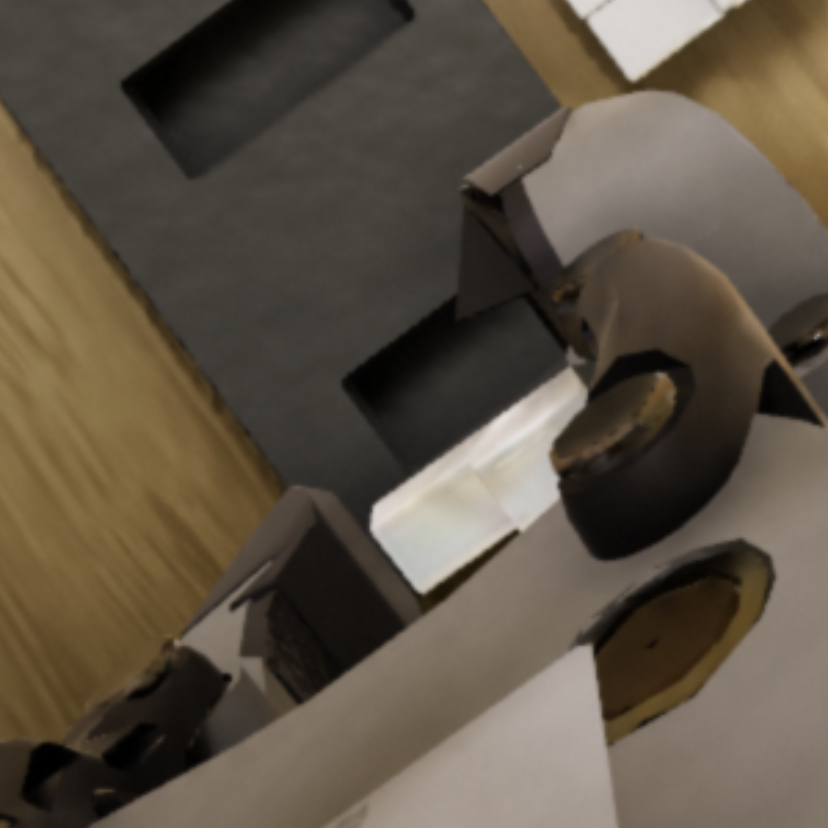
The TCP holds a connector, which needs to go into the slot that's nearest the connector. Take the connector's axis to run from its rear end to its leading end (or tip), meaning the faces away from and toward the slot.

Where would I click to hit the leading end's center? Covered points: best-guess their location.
(497, 467)
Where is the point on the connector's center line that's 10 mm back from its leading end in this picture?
(500, 506)
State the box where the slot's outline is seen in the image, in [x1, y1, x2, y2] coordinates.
[338, 212, 638, 482]
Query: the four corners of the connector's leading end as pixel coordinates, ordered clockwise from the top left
(370, 505), (574, 361), (623, 428), (421, 571)
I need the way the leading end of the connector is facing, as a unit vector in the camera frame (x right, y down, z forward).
[-0.07, -0.14, 0.99]
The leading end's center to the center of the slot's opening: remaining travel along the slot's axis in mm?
Hard to tell when looking along the axis: probably 0 to 20 mm. A side view would help.
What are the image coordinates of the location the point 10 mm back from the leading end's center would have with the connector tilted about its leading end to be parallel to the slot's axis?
(494, 488)
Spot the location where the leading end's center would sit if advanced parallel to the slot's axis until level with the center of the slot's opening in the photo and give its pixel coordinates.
(498, 455)
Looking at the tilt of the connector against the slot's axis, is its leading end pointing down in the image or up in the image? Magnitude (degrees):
Up, 9.7 degrees
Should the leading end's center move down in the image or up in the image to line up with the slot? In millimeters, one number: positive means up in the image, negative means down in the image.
11.5
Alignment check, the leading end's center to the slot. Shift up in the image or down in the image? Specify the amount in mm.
Up, 11.5 mm
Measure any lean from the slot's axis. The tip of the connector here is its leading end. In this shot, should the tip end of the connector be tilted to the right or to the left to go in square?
It should be tilted to the right.
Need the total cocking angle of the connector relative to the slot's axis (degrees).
10.3 degrees
